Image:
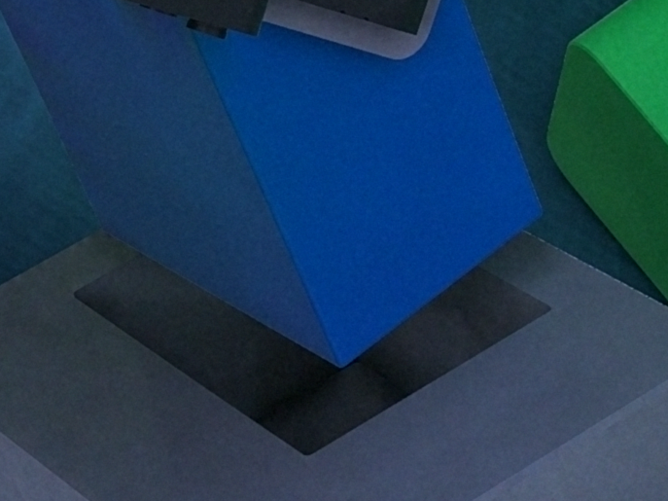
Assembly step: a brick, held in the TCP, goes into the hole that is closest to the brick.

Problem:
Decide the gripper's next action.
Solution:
Tilt the brick's tail end 5° right and 3° to the far side, pivoting on its leading end. Roll it 2° clockwise, as seen from its tail end. Move the brick 5.2 mm left and 3.2 mm to the near side. Then guide it straight in.
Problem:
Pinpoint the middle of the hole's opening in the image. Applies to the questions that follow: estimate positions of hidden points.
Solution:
[301, 301]
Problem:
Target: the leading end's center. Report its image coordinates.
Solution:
[315, 223]
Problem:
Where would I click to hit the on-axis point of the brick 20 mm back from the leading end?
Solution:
[269, 115]
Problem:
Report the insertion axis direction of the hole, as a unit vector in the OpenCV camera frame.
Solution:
[0.27, 0.84, 0.47]
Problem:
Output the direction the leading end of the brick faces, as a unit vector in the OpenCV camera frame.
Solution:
[0.35, 0.78, 0.52]
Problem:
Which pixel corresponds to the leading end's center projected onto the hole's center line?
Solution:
[284, 244]
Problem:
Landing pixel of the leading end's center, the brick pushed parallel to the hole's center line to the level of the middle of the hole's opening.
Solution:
[332, 280]
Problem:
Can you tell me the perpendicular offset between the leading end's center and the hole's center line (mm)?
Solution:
6.1
